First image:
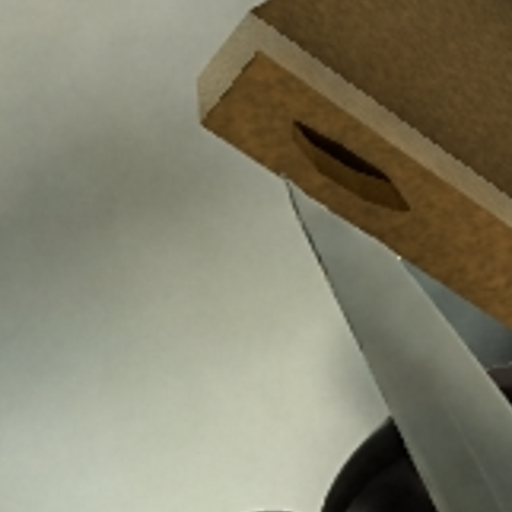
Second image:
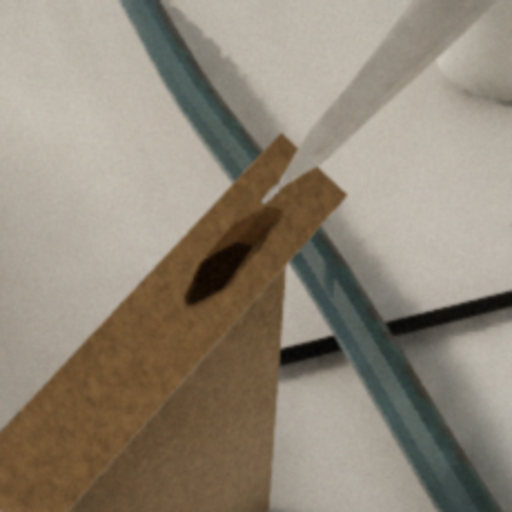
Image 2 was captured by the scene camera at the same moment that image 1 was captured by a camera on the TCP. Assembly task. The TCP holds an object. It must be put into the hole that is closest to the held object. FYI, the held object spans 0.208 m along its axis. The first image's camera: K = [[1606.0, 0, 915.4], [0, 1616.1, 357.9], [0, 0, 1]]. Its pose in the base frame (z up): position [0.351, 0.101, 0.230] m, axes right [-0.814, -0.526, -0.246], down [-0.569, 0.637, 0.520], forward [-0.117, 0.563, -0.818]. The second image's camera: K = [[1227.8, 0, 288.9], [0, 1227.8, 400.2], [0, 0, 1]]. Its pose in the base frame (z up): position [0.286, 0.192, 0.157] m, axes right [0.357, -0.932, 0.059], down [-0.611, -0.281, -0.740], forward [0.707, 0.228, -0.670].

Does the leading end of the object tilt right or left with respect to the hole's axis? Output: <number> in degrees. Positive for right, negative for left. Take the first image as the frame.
-4
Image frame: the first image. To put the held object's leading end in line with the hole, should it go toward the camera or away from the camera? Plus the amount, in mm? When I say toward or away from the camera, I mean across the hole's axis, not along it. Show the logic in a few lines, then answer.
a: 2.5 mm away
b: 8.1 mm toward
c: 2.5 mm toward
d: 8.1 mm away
The first image: leading end at (337, 217), hole at (349, 171)
The second image: leading end at (312, 149), hole at (232, 252)
Let g be the gap along the axis, d the offset away from the first image's camera, and s the offset to the right in the first image
s ≈ -2.9 mm
In the first image it looks 4.5 mm out along the axis: 0.28 g + 0.96 d + 0.02 s = 4.5
In the second image it looks 13.3 mm out along the axis: 0.4 g - 0.72 d - 0.56 s = 13.3
Solving: g = 24.7 mm, d = -2.5 mm
So: a
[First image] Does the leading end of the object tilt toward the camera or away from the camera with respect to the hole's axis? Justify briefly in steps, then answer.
Leading end at (337, 217)
50 mm back along its center line: (447, 414)
If it were straight, that would be at (390, 392)
The difference has a component of 40.0 px away from the camera
At about 10.74 px/mm, that's 40.0 / 10.74 = 3.7 mm
Its tail end leans asin(3.7 / 50) = 4° that way, so its leading end points toward the camera
So: Toward
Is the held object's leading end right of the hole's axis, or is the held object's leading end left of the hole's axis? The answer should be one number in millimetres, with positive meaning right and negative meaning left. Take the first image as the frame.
-2.9
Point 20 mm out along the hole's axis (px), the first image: (366, 218)
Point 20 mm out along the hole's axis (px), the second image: (283, 194)
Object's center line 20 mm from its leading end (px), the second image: (376, 80)
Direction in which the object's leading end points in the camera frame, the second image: [-0.26, 0.10, 0.96]
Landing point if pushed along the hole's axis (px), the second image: (245, 227)
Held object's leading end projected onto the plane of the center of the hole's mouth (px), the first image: (319, 159)
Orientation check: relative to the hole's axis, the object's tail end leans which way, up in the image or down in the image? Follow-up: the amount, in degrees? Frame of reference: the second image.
5° down
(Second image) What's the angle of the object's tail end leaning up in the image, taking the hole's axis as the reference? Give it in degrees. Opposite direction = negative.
-5
